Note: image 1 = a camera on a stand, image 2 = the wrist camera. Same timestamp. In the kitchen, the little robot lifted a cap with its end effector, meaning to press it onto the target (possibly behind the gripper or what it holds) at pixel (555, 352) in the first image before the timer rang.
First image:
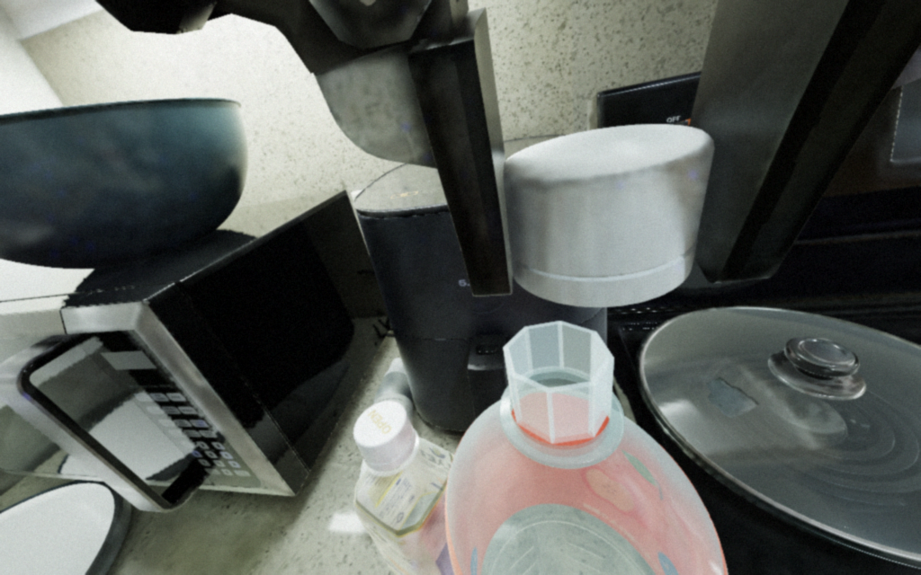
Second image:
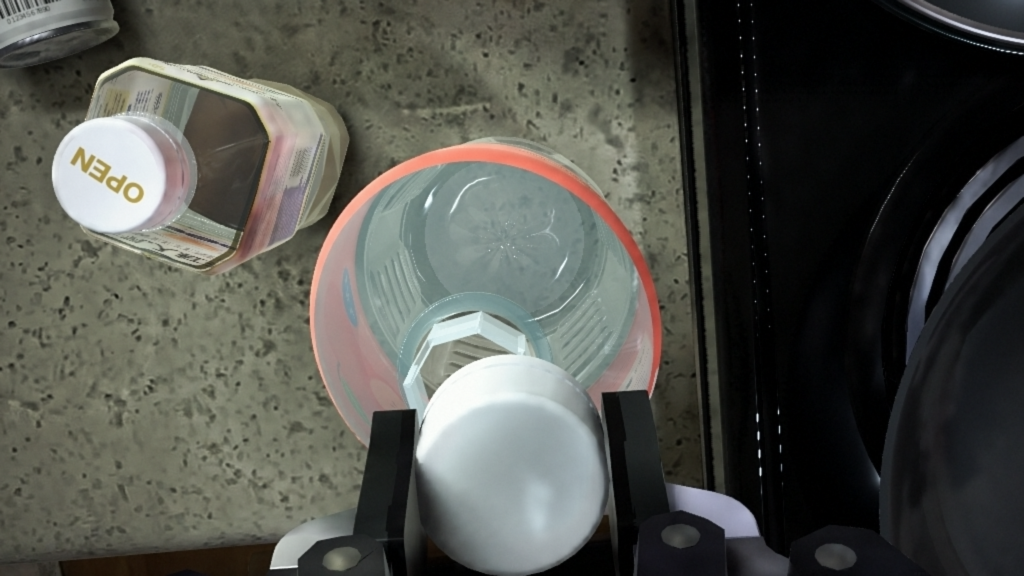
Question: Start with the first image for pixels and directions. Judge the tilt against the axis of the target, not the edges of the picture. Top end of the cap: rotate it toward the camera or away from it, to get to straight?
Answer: Away

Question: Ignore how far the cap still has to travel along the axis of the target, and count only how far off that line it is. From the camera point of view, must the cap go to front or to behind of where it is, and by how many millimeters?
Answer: To behind, 2.5 mm

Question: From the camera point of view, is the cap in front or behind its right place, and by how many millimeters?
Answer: In front, 2.5 mm

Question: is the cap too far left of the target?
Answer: no
